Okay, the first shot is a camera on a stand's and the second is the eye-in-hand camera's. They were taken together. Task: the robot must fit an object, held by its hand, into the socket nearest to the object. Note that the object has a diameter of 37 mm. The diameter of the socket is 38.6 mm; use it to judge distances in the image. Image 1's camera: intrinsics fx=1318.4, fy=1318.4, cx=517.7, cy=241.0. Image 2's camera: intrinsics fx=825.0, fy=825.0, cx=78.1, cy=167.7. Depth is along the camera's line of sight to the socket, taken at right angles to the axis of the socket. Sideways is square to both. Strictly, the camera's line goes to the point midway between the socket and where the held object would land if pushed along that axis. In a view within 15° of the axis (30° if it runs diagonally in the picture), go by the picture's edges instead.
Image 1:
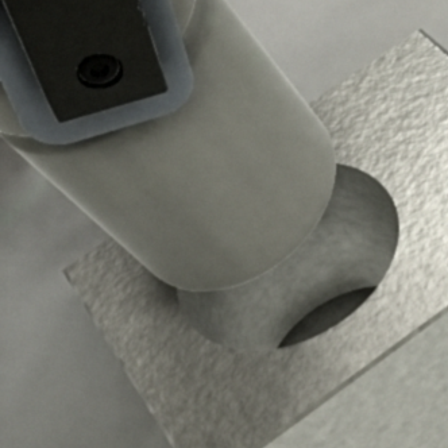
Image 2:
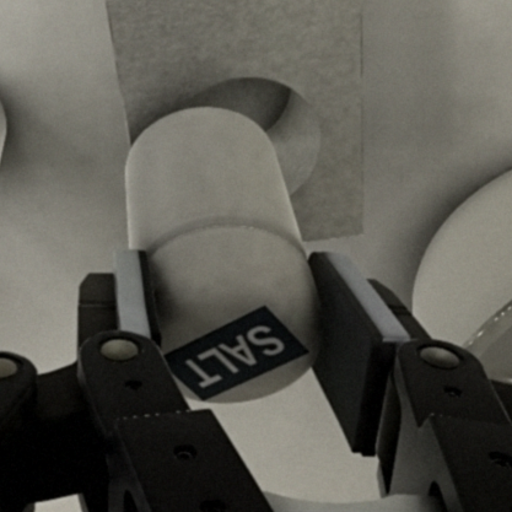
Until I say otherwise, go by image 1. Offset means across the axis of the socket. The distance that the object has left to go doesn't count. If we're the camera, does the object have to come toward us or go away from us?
toward us
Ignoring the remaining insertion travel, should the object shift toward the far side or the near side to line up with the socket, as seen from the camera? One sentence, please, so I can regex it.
It should shift toward the near side.
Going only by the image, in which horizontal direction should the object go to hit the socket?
Rightward
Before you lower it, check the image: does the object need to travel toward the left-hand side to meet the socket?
No
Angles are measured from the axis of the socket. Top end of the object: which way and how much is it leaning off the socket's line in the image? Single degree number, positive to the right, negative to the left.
-8°
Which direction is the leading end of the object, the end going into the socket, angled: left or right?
right
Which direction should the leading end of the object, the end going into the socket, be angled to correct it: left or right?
left
